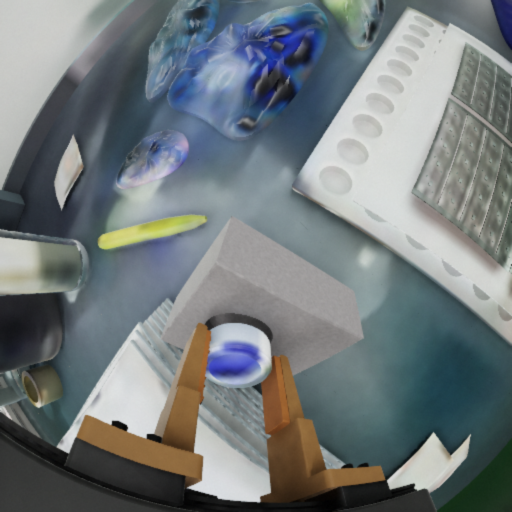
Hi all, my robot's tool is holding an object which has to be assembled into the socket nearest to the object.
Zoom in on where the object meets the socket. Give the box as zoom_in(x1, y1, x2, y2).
zoom_in(170, 290, 290, 410)
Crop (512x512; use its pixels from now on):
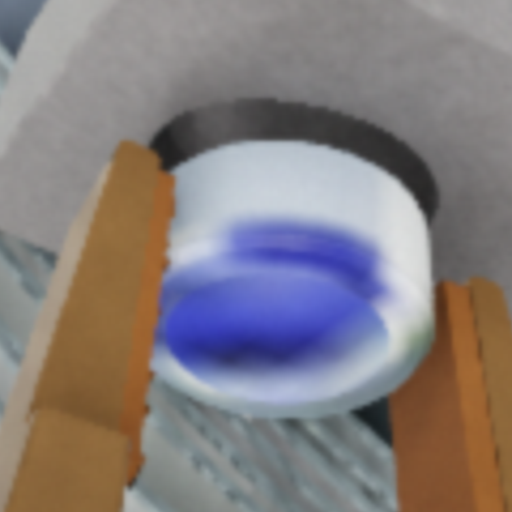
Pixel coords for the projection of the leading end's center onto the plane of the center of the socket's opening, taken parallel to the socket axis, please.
(292, 191)
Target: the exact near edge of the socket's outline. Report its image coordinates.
(305, 103)
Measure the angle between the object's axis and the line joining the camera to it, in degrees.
49
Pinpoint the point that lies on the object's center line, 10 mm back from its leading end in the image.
(279, 316)
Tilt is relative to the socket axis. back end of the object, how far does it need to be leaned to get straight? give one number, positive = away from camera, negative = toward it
+12°
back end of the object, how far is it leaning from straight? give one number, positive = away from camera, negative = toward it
-12°
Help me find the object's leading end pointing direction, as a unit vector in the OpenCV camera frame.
[-0.01, -0.47, 0.88]
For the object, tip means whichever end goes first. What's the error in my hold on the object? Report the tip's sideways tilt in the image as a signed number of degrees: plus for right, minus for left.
-5°
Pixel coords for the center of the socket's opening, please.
(290, 189)
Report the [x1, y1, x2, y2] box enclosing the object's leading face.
[140, 140, 427, 329]
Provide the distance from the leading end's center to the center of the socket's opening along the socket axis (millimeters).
6.9
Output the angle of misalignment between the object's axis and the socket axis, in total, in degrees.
13
